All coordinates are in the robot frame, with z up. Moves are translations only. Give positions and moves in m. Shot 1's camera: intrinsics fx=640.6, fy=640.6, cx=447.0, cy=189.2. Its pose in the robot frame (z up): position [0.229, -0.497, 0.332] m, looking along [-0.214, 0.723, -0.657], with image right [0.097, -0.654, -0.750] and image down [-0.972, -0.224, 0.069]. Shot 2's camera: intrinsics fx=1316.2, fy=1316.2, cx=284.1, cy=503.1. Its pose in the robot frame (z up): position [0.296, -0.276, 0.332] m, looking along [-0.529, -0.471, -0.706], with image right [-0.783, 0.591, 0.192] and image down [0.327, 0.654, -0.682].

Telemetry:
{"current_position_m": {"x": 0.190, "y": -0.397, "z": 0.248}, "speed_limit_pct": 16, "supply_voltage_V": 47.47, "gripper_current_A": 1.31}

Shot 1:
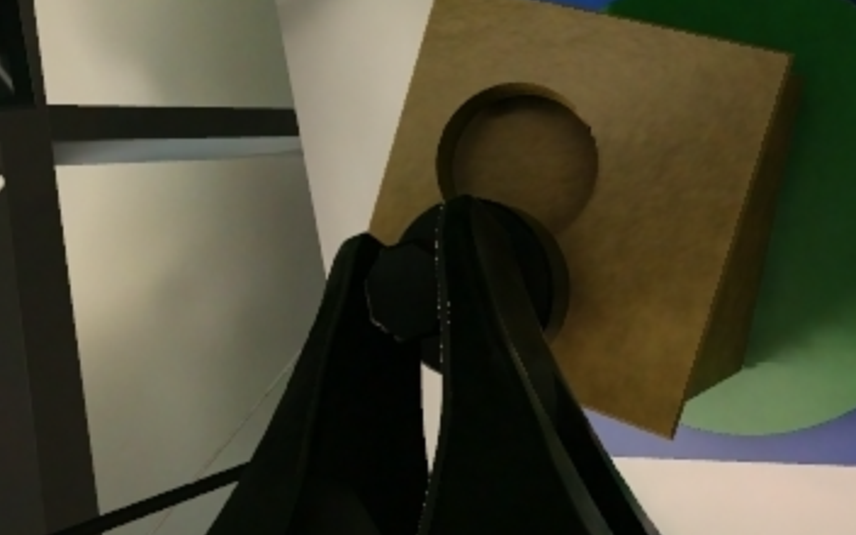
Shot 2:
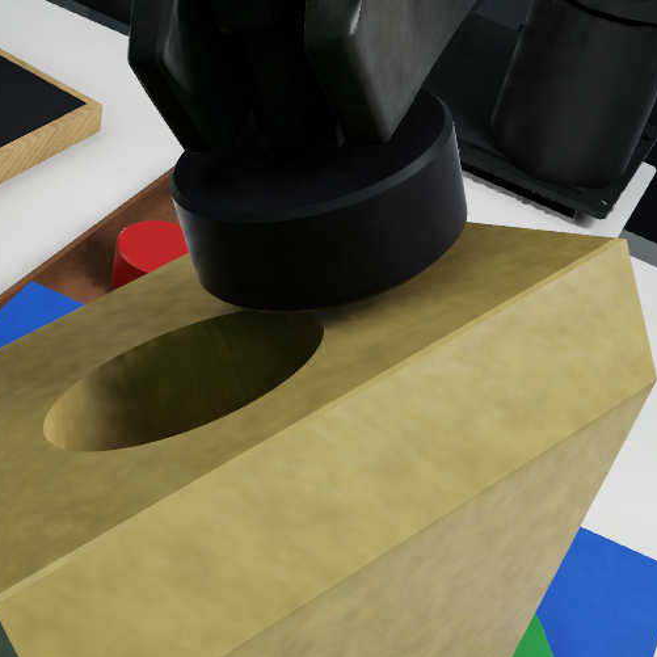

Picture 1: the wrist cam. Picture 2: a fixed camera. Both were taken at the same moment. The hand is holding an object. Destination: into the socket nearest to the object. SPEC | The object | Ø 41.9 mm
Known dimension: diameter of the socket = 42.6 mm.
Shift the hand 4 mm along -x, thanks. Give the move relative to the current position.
{"x": -0.004, "y": 0.000, "z": 0.000}

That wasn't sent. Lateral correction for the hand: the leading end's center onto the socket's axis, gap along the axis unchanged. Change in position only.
{"x": 0.031, "y": 0.003, "z": -0.006}

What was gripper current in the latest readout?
1.31 A
